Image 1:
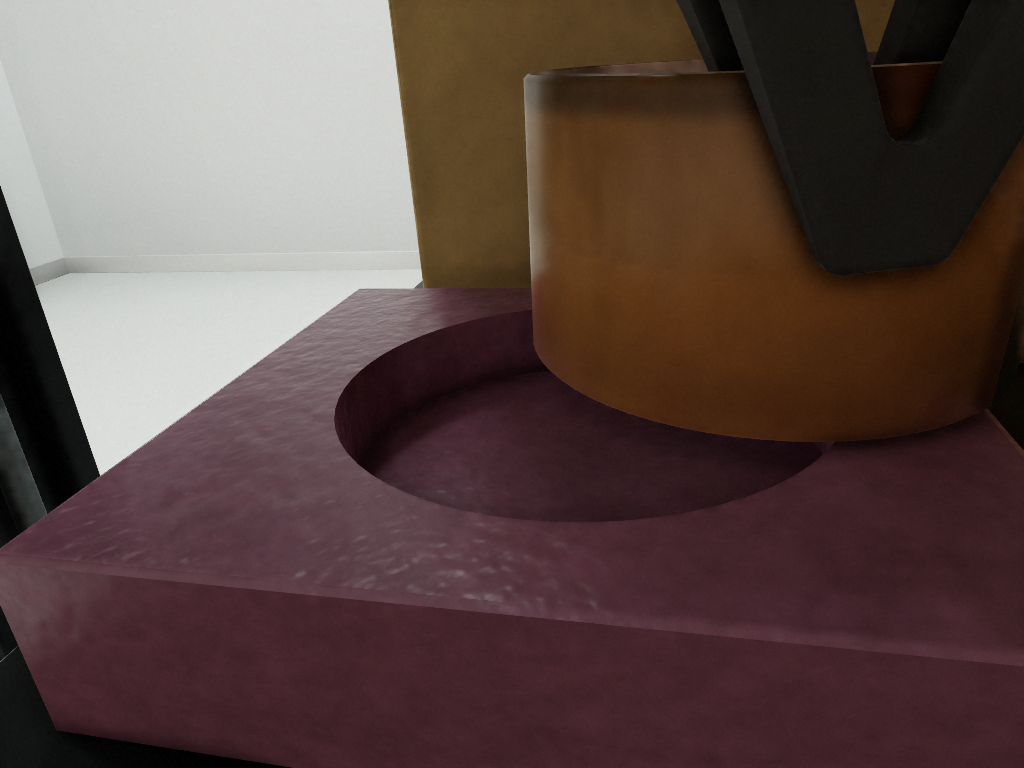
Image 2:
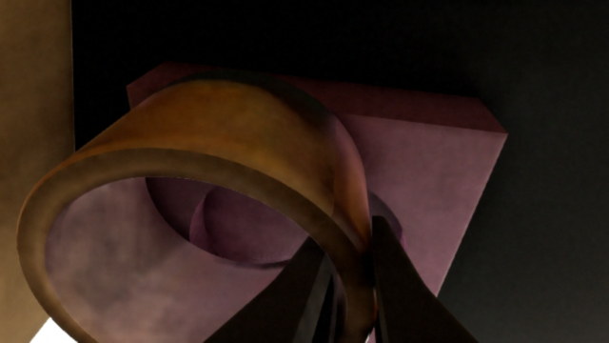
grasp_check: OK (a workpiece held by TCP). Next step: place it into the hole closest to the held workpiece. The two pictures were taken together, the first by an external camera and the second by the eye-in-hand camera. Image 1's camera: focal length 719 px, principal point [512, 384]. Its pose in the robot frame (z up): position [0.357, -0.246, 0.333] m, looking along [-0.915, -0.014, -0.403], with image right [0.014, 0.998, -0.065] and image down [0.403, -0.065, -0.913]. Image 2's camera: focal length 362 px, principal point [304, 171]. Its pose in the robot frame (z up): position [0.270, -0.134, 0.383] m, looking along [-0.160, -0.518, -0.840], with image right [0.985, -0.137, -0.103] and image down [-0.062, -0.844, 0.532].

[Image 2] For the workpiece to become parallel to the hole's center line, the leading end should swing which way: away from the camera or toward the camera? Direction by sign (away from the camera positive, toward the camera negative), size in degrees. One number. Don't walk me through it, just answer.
-1.3
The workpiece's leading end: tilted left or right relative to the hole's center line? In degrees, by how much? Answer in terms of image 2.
Left, 0.6°
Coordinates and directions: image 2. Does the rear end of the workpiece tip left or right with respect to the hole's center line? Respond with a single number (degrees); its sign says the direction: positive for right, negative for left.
0.6
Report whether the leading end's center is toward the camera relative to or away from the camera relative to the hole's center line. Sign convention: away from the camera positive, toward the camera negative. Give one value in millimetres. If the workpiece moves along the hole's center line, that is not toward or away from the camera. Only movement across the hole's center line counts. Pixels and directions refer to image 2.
-26.6
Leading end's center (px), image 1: [752, 335]
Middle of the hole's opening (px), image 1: [580, 380]
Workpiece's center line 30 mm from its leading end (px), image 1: [768, 172]
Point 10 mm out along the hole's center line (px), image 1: [579, 326]
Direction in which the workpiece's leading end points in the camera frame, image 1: [0.05, 0.91, 0.42]
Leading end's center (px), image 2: [243, 189]
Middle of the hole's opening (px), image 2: [295, 257]
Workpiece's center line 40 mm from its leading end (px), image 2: [206, 278]
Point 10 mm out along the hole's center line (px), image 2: [292, 277]
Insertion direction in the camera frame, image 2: [0.10, -0.53, 0.84]
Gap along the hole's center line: 1.4 mm
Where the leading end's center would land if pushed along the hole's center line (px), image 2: [244, 187]
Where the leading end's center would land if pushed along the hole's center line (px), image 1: [752, 341]
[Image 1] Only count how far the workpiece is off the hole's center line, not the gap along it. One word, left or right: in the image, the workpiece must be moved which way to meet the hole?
left
